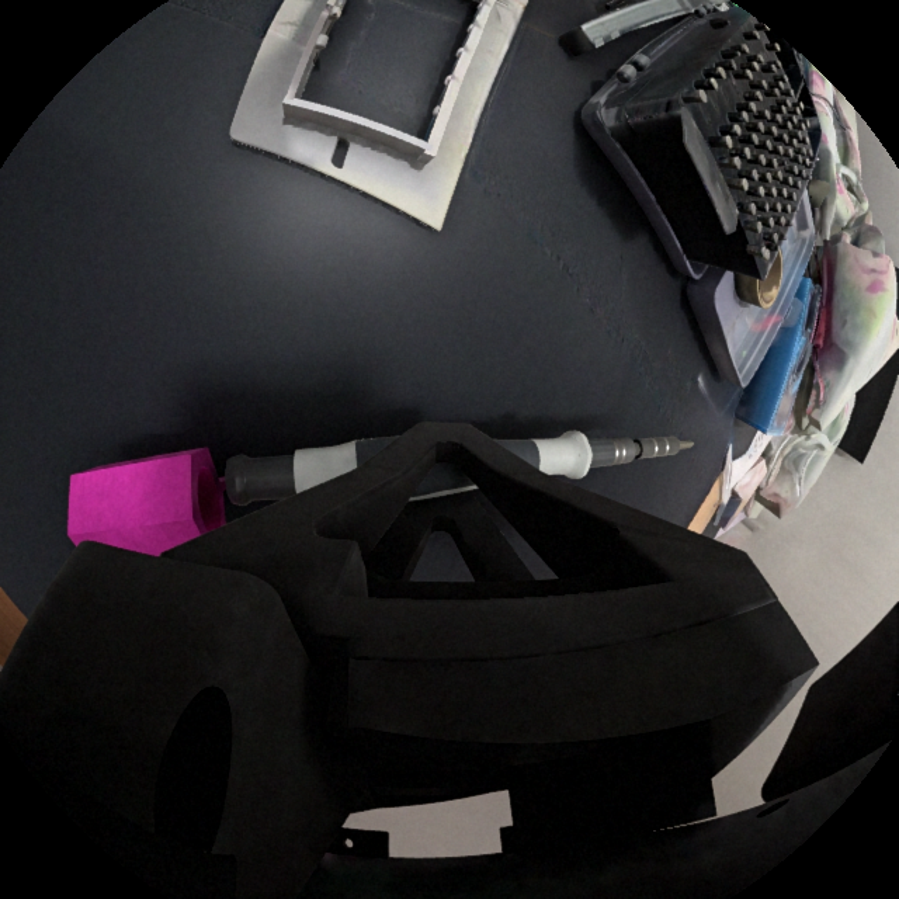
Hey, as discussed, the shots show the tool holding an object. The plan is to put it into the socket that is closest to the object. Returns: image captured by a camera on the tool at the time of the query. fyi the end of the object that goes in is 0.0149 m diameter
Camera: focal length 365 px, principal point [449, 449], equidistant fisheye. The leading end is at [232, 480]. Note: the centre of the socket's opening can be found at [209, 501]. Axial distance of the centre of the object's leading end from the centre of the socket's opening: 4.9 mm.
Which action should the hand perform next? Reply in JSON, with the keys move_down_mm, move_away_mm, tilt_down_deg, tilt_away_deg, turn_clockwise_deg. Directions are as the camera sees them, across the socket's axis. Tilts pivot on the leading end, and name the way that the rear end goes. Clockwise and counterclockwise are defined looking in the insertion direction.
{"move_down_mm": 4.5, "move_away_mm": -7.6, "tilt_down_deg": -5, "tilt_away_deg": 5, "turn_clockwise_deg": 0}
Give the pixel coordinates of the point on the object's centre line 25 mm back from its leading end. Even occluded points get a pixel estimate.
[322, 474]
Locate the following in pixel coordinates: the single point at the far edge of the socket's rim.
[219, 499]
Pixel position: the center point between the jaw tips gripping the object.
[441, 457]
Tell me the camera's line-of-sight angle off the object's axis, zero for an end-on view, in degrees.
71°
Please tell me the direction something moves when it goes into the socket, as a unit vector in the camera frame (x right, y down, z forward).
[-0.93, 0.14, -0.34]
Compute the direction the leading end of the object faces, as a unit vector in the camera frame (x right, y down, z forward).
[-0.96, 0.07, -0.26]
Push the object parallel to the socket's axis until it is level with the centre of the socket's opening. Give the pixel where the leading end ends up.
[215, 483]
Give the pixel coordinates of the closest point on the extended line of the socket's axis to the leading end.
[227, 499]
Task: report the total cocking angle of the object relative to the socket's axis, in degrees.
7°
